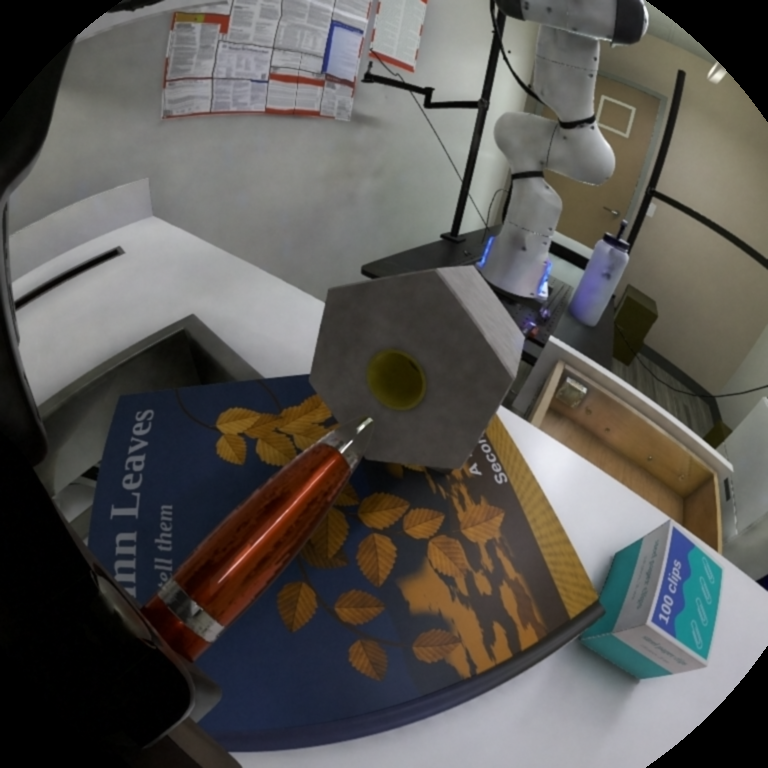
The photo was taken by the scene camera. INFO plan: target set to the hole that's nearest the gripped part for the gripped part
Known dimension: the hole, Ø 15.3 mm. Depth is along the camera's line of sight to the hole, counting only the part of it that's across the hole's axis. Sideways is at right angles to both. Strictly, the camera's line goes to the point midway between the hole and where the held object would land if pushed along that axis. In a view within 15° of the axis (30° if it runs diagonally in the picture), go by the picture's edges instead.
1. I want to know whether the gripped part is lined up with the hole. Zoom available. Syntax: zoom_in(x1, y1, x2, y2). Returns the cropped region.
zoom_in(210, 310, 480, 580)
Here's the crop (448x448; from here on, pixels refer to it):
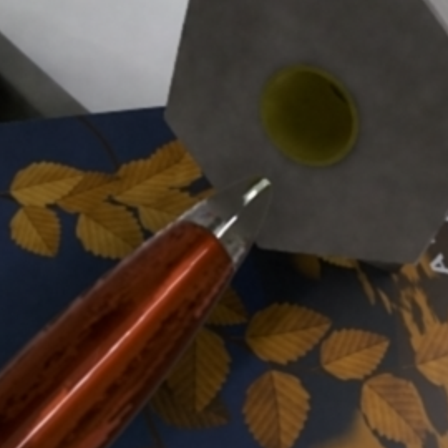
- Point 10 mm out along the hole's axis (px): (277, 141)

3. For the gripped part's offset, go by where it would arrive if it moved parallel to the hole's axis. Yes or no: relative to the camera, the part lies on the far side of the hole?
Yes

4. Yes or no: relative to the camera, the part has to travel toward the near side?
Yes

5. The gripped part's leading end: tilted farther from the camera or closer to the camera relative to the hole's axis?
Closer

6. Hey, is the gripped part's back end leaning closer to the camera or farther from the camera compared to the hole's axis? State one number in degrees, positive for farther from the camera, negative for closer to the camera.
7

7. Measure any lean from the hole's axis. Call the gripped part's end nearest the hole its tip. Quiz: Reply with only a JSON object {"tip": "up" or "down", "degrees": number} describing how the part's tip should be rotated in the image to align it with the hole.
{"tip": "down", "degrees": 4}

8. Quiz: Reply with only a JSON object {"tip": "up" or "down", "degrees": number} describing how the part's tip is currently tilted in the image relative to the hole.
{"tip": "up", "degrees": 4}
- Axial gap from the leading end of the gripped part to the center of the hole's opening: 14 mm
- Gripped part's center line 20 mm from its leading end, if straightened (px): (177, 261)
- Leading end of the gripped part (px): (261, 184)
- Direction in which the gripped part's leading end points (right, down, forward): [0.47, -0.47, 0.74]
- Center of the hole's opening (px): (307, 117)

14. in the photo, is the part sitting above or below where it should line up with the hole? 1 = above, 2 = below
2

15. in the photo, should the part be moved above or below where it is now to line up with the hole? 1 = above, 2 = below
1
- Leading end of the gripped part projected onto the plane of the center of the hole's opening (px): (303, 147)
